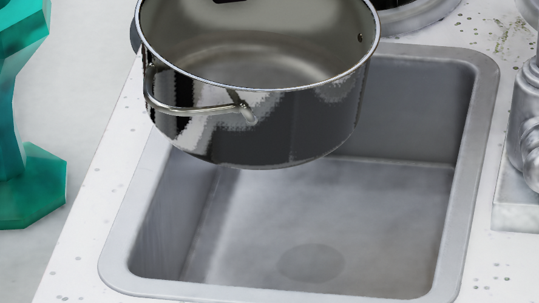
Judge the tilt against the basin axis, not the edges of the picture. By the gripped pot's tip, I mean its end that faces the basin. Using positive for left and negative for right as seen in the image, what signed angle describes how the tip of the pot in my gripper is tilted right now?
5.3°
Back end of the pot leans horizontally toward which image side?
Right
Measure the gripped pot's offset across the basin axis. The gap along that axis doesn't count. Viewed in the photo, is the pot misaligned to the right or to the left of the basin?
Left
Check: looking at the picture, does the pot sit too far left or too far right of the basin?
Too far left
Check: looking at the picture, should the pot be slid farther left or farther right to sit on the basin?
Farther right
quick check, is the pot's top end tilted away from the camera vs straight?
no
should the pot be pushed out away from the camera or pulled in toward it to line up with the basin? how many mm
pulled in toward the camera, 11 mm
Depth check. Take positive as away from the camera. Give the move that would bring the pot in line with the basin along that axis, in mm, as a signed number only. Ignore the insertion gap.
-11
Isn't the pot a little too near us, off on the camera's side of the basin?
No
